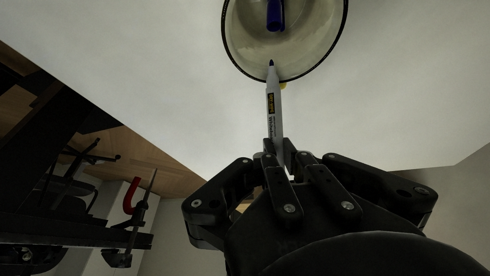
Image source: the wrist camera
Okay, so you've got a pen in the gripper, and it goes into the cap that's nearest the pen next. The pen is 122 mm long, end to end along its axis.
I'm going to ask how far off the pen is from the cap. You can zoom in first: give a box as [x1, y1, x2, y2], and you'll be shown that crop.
[230, 20, 330, 120]
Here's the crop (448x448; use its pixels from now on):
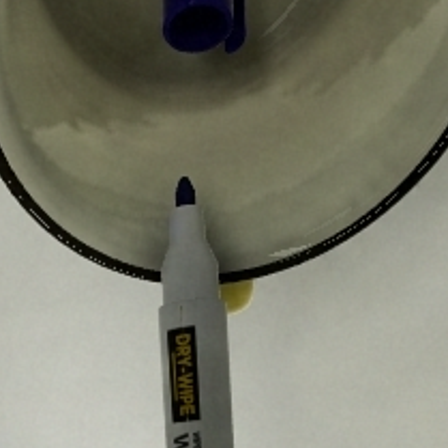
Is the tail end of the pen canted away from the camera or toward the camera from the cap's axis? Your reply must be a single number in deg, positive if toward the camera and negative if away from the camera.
-8.1
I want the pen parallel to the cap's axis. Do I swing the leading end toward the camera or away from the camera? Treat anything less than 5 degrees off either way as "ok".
away
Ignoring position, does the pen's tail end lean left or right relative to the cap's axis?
right
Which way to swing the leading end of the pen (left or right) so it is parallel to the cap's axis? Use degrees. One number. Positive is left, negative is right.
-2.8
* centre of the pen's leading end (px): [184, 176]
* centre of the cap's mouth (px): [197, 28]
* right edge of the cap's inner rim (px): [227, 24]
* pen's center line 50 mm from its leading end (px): [197, 404]
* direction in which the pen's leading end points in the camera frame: [-0.07, -1.00, -0.04]
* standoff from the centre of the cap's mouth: 34.6 mm
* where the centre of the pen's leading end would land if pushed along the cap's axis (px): [182, 29]
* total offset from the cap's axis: 3.3 mm
